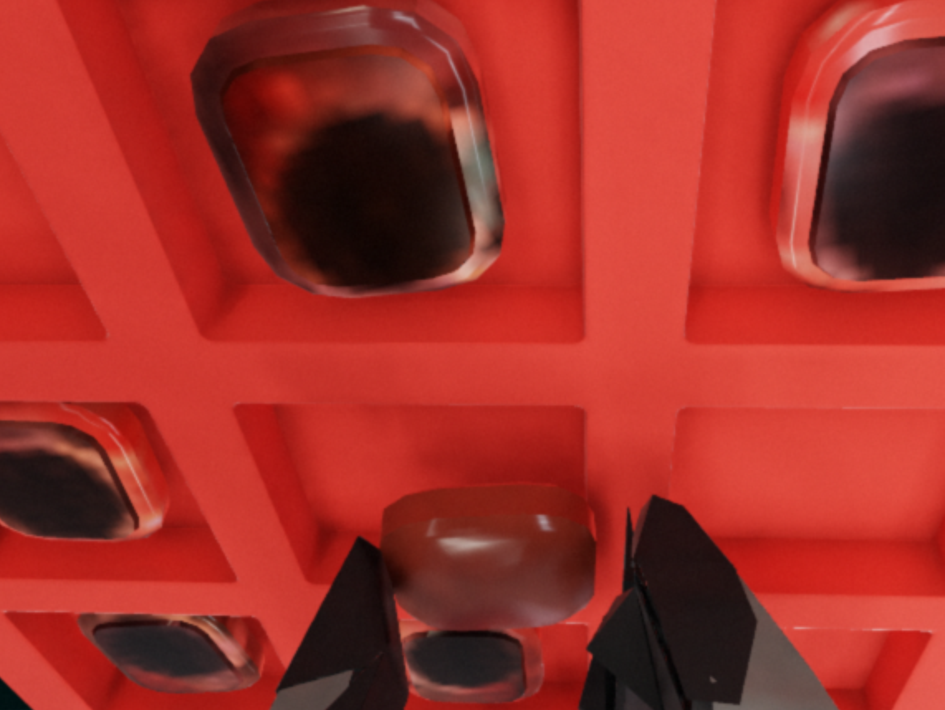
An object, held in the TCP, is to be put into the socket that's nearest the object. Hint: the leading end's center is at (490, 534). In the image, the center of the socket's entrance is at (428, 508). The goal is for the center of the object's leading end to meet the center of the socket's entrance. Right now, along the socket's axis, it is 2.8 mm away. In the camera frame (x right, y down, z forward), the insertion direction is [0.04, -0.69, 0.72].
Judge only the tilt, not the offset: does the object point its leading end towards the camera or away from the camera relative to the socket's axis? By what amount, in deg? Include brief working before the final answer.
Leading end at (490, 534)
10 mm back along its center line: (492, 593)
If it were straight, that would be at (487, 590)
The difference has a component of 3.3 px away from the camera
At about 3.25 px/mm, that's 3.3 / 3.25 = 1.0 mm
Its back end leans asin(1.0 / 10) = 6° that way, so its leading end points towards the camera
So: towards, 6°
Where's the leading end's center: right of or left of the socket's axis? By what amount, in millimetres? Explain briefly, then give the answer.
Leading end at (490, 534), socket at (428, 508)
Gap along the axis ≈ 2.8 mm
Pushed straight in, it lands at (491, 519)
Its miss has a component of 63.7 px right
Scale that way ≈ 6.11 px/mm
Offset = 63.7 / 6.11 = 10.4 mm
So: right, 10.4 mm
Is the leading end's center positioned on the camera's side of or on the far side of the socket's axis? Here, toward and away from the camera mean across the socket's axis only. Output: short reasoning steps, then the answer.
Leading end at (490, 534), socket at (428, 508)
Gap along the axis ≈ 2.8 mm
Pushed straight in, it lands at (491, 519)
Its miss has a component of 6.4 px away from the camera
Scale that way ≈ 3.42 px/mm
Offset = 6.4 / 3.42 = 1.9 mm
So: far side
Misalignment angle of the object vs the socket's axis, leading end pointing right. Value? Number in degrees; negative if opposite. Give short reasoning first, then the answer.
Leading end at (490, 534)
10 mm back along its center line: (492, 593)
If it were straight, that would be at (487, 590)
The difference has a component of 4.7 px right
At about 6.45 px/mm, that's 4.7 / 6.45 = 0.7 mm
Its back end leans asin(0.7 / 10) = 4° that way, so its leading end points left
So: -4
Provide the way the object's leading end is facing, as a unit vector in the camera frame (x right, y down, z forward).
[-0.02, -0.77, 0.64]
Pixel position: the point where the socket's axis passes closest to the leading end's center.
(426, 522)
